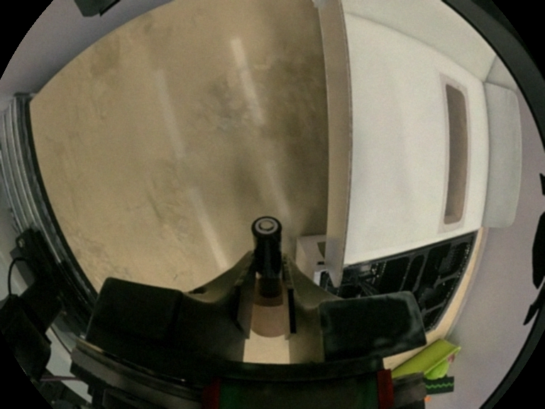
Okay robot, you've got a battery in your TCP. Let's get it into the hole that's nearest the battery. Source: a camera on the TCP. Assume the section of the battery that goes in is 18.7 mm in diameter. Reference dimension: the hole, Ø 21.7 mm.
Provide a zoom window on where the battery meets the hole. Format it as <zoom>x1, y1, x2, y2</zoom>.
<zoom>230, 210, 350, 330</zoom>
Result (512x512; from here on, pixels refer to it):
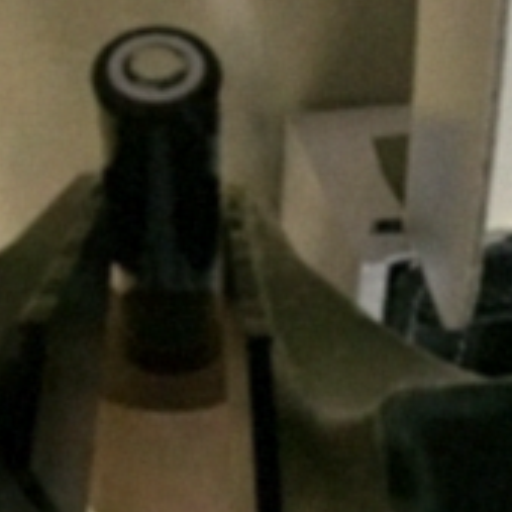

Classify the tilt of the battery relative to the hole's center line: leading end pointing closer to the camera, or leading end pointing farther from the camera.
farther

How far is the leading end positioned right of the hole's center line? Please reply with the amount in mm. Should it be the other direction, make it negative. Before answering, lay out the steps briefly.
Leading end at [168, 311], hole at [170, 338]
Gap along the axis ≈ 6.3 mm
Pushed straight in, it lands at [169, 336]
Its miss has a component of 1.4 px left
Scale that way ≈ 5.15 px/mm
Offset = 1.4 / 5.15 = 0.3 mm
=> -0.3

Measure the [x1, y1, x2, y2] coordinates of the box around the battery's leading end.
[120, 272, 216, 353]

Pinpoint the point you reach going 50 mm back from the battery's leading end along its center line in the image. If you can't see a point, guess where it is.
[160, 140]

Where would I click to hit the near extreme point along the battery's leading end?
[170, 353]

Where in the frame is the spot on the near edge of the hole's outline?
[171, 375]

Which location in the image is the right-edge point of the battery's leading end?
[217, 310]

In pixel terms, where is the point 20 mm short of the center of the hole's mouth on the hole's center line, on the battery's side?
[168, 256]

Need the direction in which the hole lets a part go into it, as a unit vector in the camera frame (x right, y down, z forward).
[0.01, 0.96, 0.29]

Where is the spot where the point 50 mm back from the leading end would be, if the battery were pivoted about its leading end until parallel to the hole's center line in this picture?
[163, 74]
